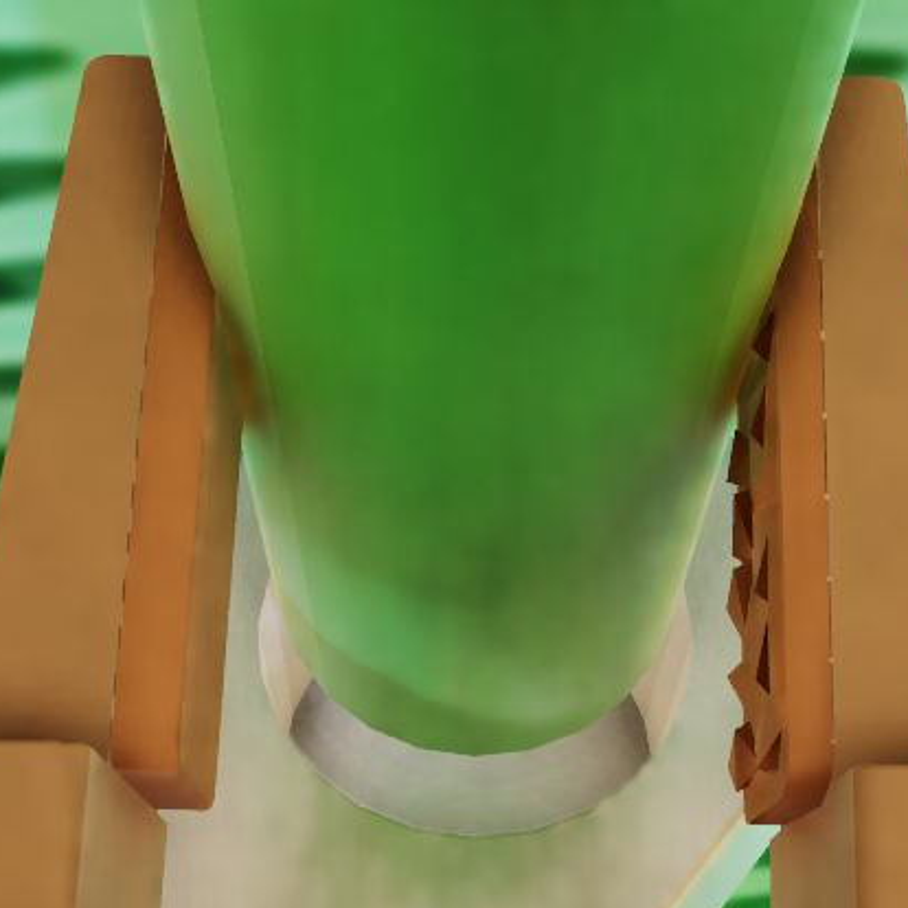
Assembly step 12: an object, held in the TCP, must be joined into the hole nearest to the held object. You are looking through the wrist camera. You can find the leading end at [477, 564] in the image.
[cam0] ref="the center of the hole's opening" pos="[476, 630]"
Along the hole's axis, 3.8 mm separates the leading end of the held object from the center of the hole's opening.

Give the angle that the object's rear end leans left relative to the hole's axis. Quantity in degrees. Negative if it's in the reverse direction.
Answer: 0

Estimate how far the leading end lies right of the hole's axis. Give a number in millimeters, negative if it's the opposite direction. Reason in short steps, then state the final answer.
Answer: Leading end at [477, 564], hole at [476, 630]
Gap along the axis ≈ 3.8 mm
Pushed straight in, it lands at [475, 587]
Its miss has a component of 2.6 px left
Scale that way ≈ 13.03 px/mm
Offset = 2.6 / 13.03 = 0.2 mm
So: -0.2

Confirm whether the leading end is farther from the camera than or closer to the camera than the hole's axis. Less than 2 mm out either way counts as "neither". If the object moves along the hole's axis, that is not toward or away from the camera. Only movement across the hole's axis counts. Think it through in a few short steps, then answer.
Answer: Leading end at [477, 564], hole at [476, 630]
Gap along the axis ≈ 3.8 mm
Pushed straight in, it lands at [475, 587]
Its miss has a component of 42.7 px farther from the camera
Scale that way ≈ 11.55 px/mm
Offset = 42.7 / 11.55 = 3.7 mm
So: farther

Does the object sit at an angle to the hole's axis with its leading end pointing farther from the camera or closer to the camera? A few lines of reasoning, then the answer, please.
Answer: Leading end at [477, 564]
50 mm back along its center line: [493, 124]
If it were straight, that would be at [503, 66]
The difference has a component of 56.5 px closer to the camera
At about 15.46 px/mm, that's 56.5 / 15.46 = 3.7 mm
Its rear end leans asin(3.7 / 50) = 4° that way, so its leading end points farther from the camera
So: farther

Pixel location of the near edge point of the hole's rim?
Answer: [464, 836]

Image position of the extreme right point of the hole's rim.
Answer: [693, 642]

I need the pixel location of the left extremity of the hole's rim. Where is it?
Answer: [258, 618]

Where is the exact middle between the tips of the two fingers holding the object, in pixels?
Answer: [491, 154]

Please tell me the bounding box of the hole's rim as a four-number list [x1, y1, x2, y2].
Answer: [257, 447, 693, 836]

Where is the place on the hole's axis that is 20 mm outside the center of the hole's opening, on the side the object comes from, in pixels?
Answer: [483, 493]

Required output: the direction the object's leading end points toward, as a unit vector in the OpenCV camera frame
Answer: [-0.01, 0.39, 0.92]

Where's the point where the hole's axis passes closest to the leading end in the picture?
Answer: [477, 607]
